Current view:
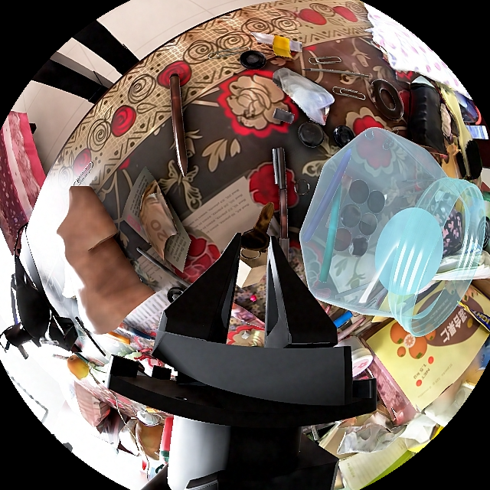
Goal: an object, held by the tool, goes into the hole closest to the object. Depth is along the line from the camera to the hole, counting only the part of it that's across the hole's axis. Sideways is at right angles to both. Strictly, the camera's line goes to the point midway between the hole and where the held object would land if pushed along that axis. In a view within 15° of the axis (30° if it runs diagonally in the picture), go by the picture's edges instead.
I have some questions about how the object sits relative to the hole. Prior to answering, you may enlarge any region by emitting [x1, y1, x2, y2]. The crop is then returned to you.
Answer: [190, 190, 320, 320]
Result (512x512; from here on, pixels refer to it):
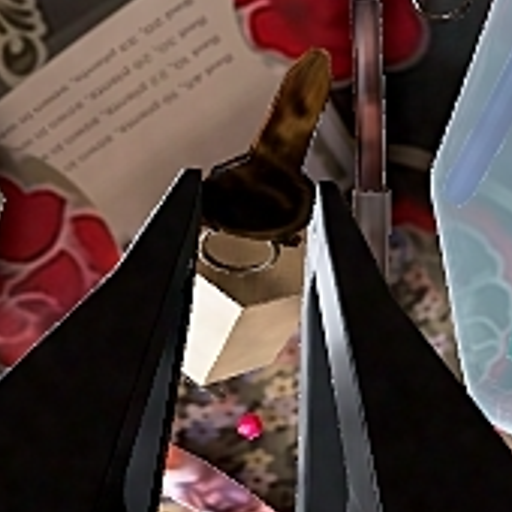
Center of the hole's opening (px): (249, 230)
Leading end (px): (228, 271)
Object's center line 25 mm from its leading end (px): (263, 189)
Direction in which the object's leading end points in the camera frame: [-0.22, 0.60, 0.77]
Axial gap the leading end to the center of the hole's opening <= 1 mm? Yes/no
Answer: Yes
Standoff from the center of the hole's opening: 0.5 mm
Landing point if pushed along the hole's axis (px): (228, 272)
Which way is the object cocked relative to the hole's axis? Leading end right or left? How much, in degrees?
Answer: 0.8° right
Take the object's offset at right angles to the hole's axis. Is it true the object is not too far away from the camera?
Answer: Yes
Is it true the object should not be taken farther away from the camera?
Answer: No
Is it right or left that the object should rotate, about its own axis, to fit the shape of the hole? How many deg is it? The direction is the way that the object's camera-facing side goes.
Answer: 0.5° right
